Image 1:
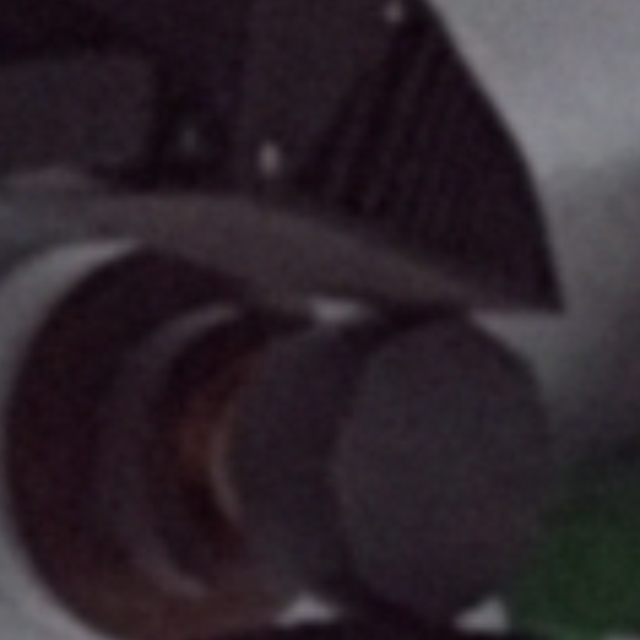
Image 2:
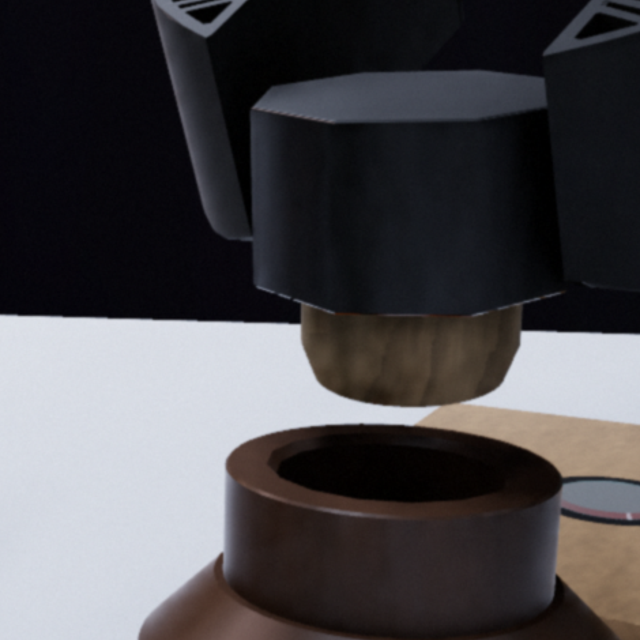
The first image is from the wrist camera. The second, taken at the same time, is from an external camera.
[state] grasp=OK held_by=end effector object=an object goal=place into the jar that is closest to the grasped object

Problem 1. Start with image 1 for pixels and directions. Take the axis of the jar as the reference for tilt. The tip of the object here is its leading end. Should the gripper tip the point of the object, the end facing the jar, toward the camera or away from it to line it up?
Away from it

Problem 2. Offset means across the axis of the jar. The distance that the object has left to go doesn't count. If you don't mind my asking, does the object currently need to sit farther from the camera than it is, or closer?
farther

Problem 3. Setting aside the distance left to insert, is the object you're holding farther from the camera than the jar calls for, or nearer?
Nearer

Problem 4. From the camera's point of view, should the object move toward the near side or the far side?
Toward the far side.

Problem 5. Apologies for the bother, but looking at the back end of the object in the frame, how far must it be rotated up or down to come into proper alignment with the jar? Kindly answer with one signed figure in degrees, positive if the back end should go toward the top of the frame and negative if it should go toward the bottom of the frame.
-2°
